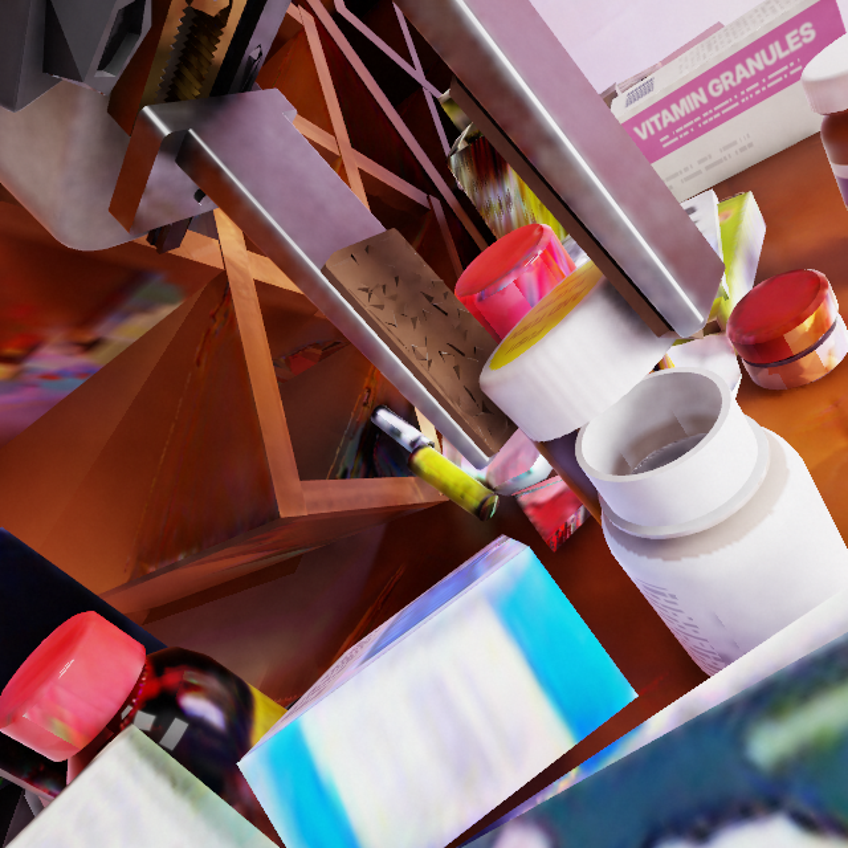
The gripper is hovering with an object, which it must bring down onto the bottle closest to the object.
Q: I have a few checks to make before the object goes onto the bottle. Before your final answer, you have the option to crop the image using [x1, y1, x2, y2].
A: [440, 250, 830, 640]
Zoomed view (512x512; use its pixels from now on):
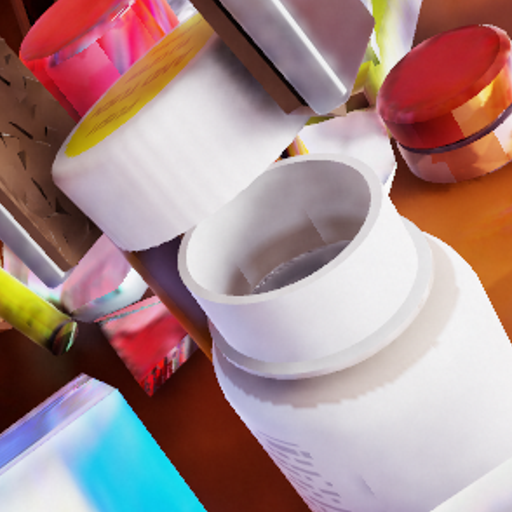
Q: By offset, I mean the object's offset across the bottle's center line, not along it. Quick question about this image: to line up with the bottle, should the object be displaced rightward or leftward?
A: It should be displaced rightward.
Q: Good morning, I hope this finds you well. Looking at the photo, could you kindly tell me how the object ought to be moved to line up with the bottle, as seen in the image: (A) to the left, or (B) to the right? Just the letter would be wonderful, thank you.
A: B
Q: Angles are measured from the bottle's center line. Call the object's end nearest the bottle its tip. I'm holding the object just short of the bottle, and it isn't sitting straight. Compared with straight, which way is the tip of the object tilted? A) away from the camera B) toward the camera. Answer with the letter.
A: B
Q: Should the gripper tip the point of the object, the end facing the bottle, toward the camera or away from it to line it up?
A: Away from it
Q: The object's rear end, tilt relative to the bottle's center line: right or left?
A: Left
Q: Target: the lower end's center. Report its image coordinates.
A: [214, 154]
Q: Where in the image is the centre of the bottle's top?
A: [272, 224]
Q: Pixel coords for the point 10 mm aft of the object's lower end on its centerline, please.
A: [166, 105]
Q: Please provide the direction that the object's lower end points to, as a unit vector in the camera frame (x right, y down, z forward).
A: [0.71, 0.68, 0.16]
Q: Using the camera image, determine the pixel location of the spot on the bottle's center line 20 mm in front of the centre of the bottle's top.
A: [208, 123]
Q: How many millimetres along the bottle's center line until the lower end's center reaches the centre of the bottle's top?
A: 15 mm
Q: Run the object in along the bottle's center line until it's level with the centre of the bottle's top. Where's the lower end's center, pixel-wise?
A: [260, 226]
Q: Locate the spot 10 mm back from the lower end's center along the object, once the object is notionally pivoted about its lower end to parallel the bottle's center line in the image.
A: [180, 101]
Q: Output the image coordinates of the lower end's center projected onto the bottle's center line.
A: [226, 151]
